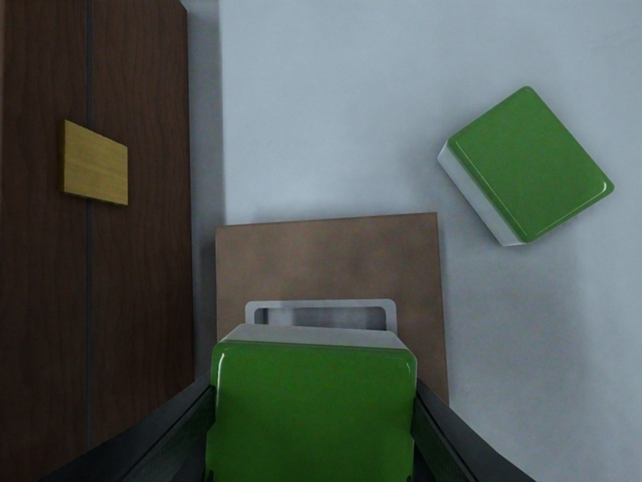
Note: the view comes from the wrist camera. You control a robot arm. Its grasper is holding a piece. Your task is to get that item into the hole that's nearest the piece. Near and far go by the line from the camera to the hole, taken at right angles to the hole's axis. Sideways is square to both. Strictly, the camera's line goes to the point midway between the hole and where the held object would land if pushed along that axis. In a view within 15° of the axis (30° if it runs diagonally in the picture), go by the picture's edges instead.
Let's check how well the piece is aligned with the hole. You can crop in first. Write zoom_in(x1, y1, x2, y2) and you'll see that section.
zoom_in(210, 222, 470, 482)
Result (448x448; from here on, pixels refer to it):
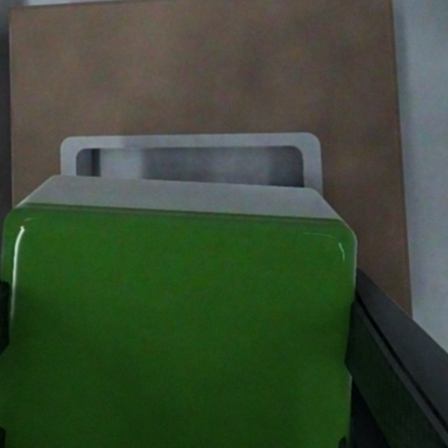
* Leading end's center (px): (178, 277)
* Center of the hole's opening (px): (187, 232)
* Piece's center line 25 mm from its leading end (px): (173, 348)
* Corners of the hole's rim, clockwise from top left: (75, 148), (302, 145), (311, 325), (79, 315)

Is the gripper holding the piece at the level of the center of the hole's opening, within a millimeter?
No
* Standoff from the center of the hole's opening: 21.2 mm
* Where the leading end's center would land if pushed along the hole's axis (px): (197, 242)

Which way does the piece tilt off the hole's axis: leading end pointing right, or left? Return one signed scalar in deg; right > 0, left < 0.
-9

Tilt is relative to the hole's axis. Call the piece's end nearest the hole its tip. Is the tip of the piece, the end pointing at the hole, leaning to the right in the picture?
No

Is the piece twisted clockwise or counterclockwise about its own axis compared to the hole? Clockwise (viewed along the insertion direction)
Clockwise

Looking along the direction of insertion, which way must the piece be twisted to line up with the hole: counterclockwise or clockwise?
counterclockwise

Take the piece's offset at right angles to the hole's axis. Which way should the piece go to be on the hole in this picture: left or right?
left

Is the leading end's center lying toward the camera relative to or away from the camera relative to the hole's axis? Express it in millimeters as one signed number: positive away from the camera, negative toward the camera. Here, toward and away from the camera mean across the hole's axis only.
0.7

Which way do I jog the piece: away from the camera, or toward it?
toward
